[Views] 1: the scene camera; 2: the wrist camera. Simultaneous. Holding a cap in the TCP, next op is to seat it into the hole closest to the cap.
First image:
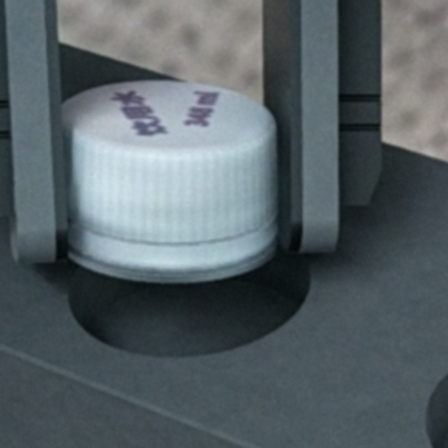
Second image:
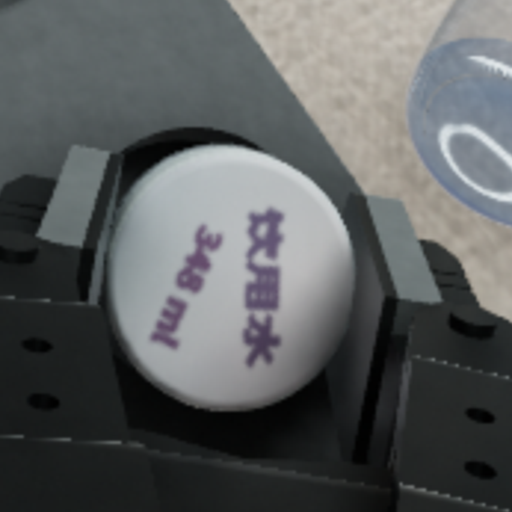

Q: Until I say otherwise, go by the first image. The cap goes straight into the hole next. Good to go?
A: No. Tilt the cap's tail end 7° left and 11° toward the camera, pivoting on its leading end. Move the cap 2.2 mm right and 1.6 mm toward the camera. Then slide it straight in.
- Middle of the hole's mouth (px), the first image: (189, 283)
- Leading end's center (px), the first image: (168, 238)
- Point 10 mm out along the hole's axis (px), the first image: (182, 225)
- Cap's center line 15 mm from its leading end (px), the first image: (170, 138)
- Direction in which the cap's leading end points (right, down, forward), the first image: [-0.07, 0.90, 0.42]
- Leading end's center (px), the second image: (220, 264)
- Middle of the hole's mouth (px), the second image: (197, 253)
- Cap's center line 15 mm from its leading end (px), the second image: (226, 272)
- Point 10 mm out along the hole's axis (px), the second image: (212, 245)
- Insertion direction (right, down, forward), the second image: [-0.24, 0.32, 0.92]
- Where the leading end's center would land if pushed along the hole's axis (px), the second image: (209, 268)
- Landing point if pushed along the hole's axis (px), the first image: (173, 279)
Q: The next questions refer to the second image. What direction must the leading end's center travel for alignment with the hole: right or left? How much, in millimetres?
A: Left, 1.8 mm
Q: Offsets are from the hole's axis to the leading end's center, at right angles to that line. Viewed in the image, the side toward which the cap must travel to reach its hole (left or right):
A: Left
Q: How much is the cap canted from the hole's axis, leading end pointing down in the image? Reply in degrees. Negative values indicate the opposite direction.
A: -9
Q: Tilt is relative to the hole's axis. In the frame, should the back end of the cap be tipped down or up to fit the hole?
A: up
